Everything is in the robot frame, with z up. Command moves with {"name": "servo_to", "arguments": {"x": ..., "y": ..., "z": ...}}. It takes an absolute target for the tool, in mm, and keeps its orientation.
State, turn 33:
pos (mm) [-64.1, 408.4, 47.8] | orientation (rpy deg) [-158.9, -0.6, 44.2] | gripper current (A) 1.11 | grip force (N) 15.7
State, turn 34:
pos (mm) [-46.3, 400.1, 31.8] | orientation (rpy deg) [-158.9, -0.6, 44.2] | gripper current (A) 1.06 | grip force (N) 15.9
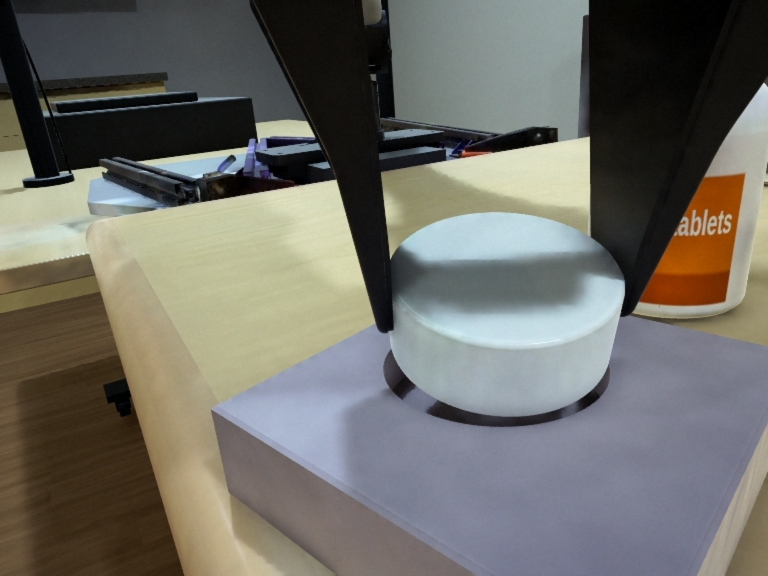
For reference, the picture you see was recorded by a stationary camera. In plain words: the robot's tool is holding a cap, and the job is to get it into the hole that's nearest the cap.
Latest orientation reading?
[-158.9, -0.6, 44.2]
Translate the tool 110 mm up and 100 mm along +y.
{"name": "servo_to", "arguments": {"x": -46.3, "y": 500.1, "z": 141.8}}
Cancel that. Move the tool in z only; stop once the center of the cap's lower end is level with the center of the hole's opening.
{"name": "servo_to", "arguments": {"x": -46.3, "y": 400.1, "z": 25.3}}
